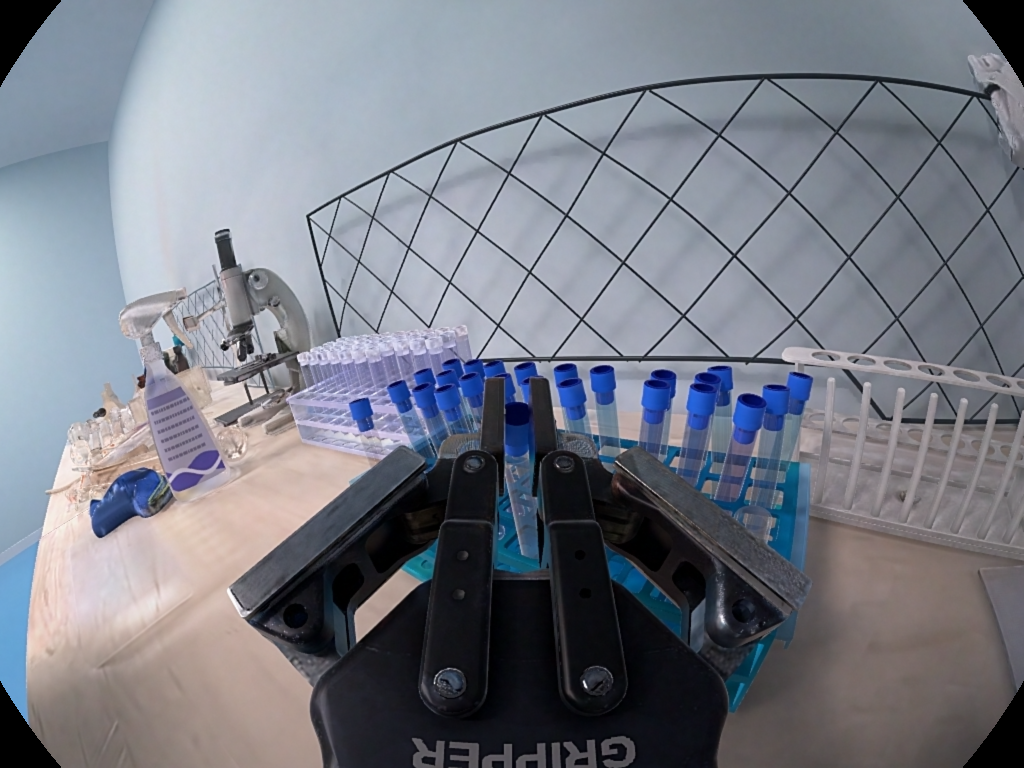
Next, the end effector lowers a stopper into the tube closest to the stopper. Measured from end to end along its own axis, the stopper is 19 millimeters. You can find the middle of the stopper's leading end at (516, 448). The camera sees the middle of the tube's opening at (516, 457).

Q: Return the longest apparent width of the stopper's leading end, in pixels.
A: 26

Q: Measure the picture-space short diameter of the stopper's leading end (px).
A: 19

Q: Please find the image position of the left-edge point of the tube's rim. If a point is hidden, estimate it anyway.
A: (504, 459)

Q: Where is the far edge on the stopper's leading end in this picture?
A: (515, 439)

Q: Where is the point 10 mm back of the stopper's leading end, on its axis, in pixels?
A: (516, 430)

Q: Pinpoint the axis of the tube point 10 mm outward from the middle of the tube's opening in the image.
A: (512, 434)

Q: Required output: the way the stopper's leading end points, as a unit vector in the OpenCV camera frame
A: [0.00, 0.79, 0.61]

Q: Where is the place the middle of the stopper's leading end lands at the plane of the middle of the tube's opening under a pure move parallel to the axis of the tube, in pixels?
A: (517, 457)

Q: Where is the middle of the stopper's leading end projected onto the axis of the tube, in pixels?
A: (514, 448)

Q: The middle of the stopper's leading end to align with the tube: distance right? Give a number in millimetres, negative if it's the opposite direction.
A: -0.5

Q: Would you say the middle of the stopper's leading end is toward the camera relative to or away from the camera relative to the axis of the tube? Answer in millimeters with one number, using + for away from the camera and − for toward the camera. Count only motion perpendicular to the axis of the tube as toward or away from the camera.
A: -0.4

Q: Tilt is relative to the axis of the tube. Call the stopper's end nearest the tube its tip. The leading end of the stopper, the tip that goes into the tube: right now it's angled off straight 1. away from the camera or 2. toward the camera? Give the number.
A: 1

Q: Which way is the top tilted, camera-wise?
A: Toward the camera.

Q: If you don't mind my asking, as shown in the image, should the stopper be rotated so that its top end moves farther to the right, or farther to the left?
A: Its top end should move 7° farther to the left.

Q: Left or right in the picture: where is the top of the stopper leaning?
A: Right
